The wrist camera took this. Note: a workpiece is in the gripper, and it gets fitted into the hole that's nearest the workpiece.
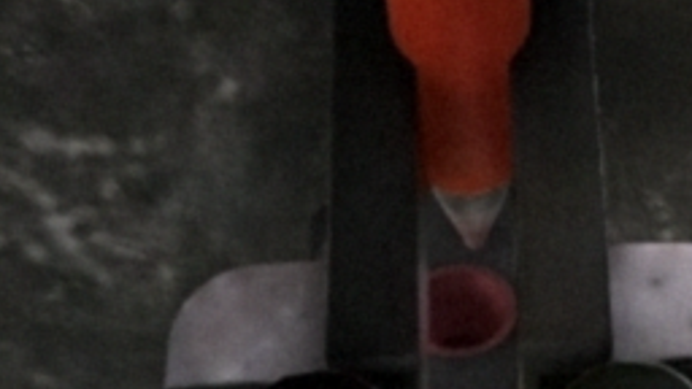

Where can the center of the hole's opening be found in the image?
(459, 309)
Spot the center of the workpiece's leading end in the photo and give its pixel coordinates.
(475, 243)
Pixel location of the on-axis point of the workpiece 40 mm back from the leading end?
(461, 41)
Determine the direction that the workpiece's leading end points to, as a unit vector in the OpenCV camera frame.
[-0.04, 0.57, 0.82]
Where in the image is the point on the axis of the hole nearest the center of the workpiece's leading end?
(455, 245)
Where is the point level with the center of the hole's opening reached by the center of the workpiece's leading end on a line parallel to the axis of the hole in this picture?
(478, 307)
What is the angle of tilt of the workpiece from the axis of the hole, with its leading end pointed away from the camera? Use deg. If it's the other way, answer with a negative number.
16.1
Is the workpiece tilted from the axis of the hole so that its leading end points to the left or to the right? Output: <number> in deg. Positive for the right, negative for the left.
0.7
